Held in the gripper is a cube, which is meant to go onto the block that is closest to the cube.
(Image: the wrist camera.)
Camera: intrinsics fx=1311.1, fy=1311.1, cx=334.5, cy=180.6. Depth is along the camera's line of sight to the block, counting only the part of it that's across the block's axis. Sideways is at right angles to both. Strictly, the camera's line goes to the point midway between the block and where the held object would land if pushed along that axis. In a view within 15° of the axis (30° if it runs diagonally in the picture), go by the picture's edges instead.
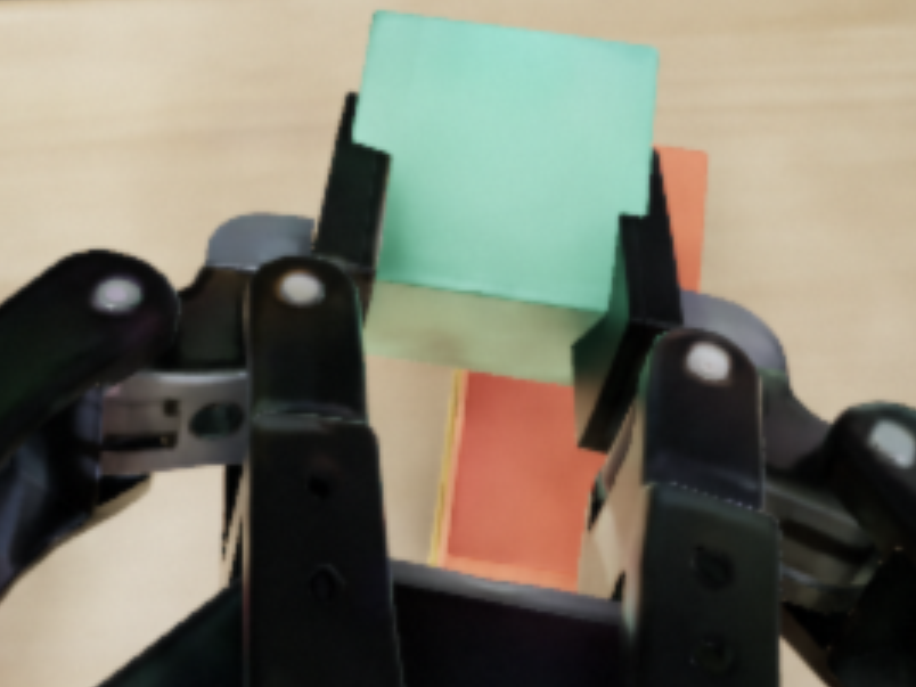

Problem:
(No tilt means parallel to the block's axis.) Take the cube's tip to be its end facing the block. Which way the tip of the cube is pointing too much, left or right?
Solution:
It points too much to the left.

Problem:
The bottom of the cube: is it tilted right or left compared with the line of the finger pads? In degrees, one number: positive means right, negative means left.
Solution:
3

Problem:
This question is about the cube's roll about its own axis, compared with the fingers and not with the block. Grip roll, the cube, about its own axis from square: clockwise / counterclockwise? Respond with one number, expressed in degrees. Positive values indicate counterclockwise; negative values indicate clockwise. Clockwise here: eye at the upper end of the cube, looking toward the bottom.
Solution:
1

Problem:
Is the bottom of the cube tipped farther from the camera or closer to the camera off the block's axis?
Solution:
Farther

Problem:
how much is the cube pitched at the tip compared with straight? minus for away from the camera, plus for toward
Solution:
-3°

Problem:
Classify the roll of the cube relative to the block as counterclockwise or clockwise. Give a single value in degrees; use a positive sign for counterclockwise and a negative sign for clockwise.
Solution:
1

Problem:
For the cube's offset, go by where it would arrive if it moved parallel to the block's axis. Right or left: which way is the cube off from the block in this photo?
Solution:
It's off to the left.

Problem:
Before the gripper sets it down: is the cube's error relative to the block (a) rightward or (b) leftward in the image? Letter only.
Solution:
b

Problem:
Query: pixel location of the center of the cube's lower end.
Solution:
(466, 253)

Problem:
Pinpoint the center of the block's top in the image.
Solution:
(586, 338)

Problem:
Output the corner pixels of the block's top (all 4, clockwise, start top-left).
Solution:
(502, 120), (710, 150), (685, 595), (444, 554)

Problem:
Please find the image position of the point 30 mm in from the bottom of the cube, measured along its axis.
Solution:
(491, 181)

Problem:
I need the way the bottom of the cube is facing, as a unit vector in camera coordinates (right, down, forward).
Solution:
[-0.01, 0.36, 0.93]

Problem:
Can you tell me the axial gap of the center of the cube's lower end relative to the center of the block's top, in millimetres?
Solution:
26.7 mm

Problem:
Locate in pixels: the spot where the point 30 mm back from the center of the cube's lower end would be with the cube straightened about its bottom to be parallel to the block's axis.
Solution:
(483, 165)

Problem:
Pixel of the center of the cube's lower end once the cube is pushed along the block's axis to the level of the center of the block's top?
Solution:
(454, 313)

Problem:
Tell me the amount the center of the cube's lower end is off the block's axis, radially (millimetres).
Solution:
22.2 mm

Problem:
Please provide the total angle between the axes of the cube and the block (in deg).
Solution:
5 deg
